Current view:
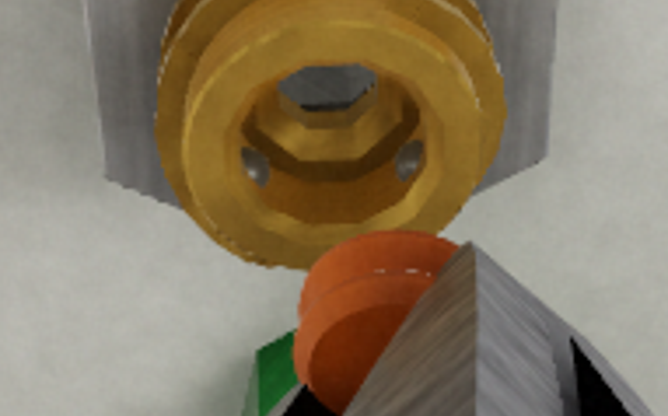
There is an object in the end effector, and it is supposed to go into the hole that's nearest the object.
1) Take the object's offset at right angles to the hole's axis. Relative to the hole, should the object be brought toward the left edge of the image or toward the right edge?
It should be brought toward the left edge.

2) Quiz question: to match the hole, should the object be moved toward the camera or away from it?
Toward it

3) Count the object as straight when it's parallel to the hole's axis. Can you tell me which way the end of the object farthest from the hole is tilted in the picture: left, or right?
Left
